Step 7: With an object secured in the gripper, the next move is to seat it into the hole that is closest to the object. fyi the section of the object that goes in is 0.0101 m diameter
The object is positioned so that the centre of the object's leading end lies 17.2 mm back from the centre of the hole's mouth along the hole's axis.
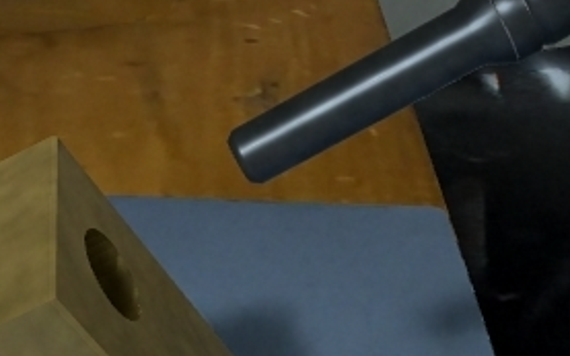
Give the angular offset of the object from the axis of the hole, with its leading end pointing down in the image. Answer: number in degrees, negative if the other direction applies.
+2

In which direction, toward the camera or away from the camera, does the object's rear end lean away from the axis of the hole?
Away

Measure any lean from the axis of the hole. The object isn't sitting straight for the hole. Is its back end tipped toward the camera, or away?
Away

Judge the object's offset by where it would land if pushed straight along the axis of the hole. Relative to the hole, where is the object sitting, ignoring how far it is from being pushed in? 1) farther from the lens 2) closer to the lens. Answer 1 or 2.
1

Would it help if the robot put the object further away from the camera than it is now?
No
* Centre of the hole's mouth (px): (113, 274)
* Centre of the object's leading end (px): (239, 161)
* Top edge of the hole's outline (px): (89, 228)
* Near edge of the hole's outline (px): (98, 283)
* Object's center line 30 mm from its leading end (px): (486, 26)
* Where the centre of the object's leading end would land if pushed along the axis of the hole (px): (97, 231)
